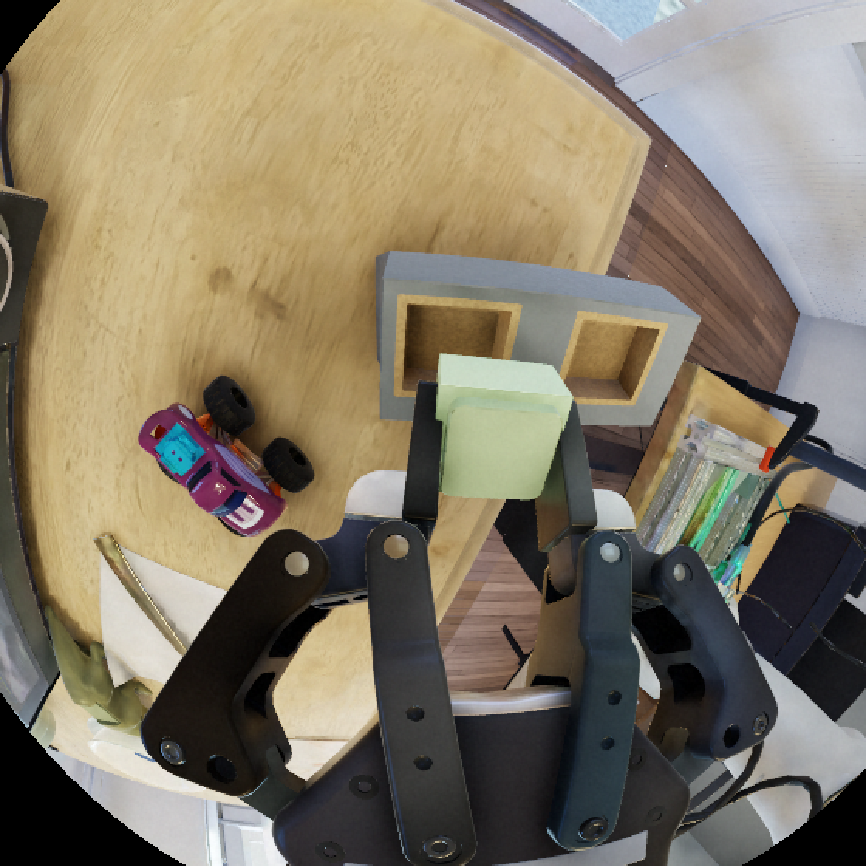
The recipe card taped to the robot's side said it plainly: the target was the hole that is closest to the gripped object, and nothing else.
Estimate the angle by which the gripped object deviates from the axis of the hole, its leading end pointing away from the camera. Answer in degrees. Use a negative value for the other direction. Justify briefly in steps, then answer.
Leading end at (488, 409)
20 mm back along its center line: (497, 449)
If it were straight, that would be at (500, 459)
The difference has a component of 9.6 px closer to the camera
At about 2.73 px/mm, that's 9.6 / 2.73 = 3.5 mm
Its tail end leans asin(3.5 / 20) = 10° that way, so its leading end points farther from the camera
Answer: 10
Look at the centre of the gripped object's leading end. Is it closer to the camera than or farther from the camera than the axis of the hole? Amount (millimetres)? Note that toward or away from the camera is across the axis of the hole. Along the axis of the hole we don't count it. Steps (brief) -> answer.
Leading end at (488, 409), hole at (454, 352)
Gap along the axis ≈ 21.6 mm
Pushed straight in, it lands at (478, 368)
Its miss has a component of 20.5 px farther from the camera
Scale that way ≈ 2.57 px/mm
Offset = 20.5 / 2.57 = 8.0 mm
Answer: Farther, 8.0 mm
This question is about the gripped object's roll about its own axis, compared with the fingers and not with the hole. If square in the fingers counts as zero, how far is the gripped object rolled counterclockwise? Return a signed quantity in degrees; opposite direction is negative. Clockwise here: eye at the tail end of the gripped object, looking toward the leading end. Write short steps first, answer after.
Across its leading end, its midline runs from (433, 404) to (541, 413)
Square in the fingers, that would run from (434, 403) to (540, 414)
So it's rolled about 1° counterclockwise
Answer: 1
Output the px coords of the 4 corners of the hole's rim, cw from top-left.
(407, 303), (512, 311), (494, 394), (402, 390)
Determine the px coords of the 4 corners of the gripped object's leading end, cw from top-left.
(439, 352), (553, 365), (529, 456), (429, 449)
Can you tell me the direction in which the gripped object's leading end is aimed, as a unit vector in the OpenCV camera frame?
[-0.06, -0.43, 0.90]
